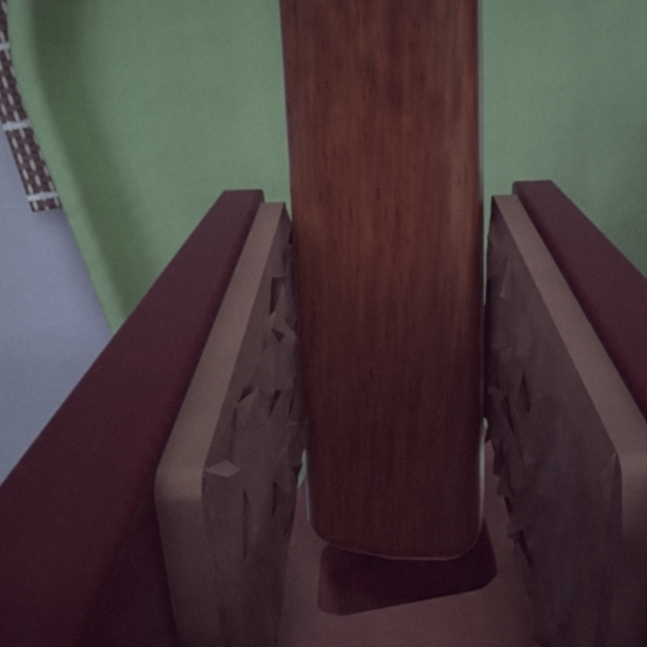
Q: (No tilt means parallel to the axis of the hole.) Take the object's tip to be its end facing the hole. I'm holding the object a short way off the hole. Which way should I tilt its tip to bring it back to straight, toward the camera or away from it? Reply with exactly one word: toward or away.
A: toward
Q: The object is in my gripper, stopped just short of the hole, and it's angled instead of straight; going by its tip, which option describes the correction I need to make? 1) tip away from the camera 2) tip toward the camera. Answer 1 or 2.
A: 2
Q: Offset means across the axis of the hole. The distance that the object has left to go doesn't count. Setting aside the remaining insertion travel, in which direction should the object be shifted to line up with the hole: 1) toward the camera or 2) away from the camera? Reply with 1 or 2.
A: 2
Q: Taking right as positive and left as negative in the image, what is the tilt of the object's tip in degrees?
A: -11°
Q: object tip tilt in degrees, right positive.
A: -11
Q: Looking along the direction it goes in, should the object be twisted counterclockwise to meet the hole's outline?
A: Yes.
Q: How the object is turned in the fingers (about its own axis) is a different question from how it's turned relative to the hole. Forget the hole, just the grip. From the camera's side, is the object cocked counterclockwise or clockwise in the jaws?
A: clockwise
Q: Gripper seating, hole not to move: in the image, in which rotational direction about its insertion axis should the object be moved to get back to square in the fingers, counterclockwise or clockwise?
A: Counterclockwise
